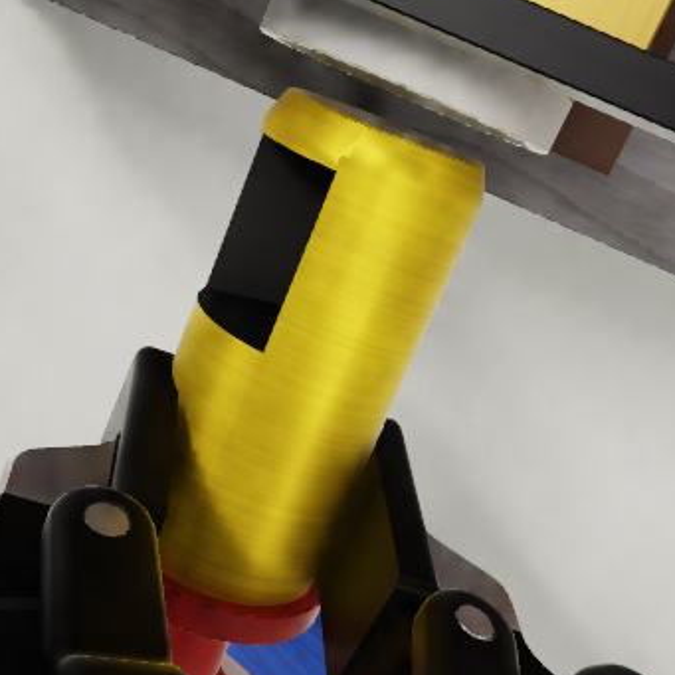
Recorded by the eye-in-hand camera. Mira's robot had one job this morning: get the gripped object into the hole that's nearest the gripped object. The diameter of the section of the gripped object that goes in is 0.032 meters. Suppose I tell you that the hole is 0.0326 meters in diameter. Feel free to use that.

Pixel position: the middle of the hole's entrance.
x=403, y=90
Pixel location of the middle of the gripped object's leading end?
x=387, y=125
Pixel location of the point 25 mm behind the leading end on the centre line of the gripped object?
x=318, y=291
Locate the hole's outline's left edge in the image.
x=280, y=37
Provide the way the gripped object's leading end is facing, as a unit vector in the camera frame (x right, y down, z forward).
[0.36, -0.89, -0.27]
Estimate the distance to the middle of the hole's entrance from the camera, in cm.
13.4 cm
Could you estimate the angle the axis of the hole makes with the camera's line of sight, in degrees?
89.0°
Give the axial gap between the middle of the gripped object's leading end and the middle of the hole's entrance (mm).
5 mm
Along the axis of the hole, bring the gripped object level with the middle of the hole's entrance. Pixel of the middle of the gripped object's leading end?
x=402, y=90
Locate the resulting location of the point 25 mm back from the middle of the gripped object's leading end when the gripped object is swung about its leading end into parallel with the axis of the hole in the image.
x=313, y=291
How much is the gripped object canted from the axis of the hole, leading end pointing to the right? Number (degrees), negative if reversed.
-1.6
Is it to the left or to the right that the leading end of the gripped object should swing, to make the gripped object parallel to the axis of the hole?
right
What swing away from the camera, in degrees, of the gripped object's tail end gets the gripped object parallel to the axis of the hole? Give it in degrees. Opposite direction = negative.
-2.0
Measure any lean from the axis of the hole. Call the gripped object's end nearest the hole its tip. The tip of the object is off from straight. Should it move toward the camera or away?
away
